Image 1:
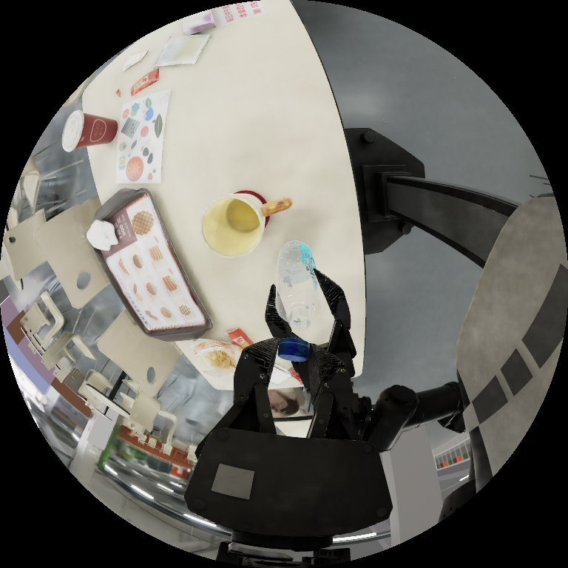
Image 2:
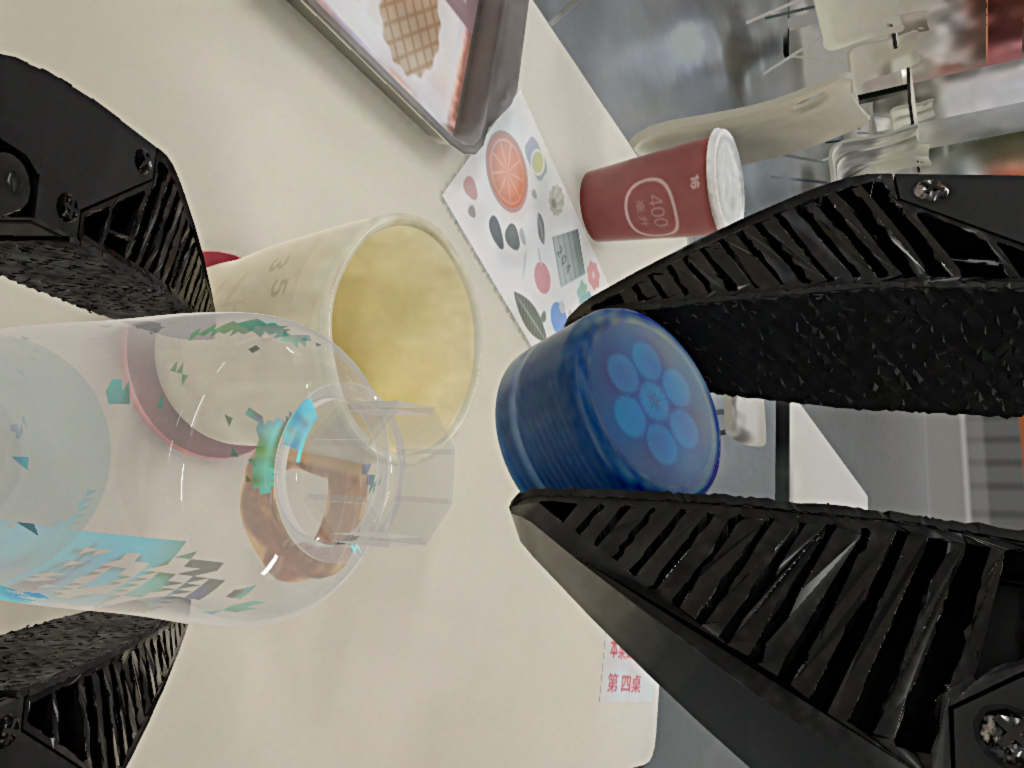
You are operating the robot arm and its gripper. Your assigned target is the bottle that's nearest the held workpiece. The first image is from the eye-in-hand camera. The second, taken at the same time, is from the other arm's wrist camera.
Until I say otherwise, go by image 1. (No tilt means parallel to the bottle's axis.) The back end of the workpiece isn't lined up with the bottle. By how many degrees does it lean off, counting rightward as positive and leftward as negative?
-9.7°
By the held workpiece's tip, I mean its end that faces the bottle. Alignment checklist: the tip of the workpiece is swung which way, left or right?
right
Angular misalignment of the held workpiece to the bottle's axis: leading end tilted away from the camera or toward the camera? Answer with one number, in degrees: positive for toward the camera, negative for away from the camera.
24.5
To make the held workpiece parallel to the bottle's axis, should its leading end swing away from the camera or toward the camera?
Away
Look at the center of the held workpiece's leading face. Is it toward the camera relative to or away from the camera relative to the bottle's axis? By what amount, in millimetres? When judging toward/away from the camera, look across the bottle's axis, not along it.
Toward, 0.5 mm
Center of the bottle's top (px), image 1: (300, 323)
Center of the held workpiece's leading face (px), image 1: (294, 342)
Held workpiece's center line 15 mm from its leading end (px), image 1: (292, 356)
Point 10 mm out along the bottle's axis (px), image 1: (300, 329)
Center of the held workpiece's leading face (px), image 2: (574, 439)
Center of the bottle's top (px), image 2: (412, 474)
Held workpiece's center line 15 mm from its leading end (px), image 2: (646, 405)
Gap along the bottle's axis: 29.2 mm
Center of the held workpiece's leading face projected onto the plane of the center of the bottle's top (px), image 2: (424, 439)
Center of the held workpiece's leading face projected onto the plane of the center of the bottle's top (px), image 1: (294, 323)
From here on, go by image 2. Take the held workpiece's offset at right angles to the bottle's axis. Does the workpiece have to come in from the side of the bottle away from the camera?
Yes
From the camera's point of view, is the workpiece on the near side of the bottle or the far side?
The far side.
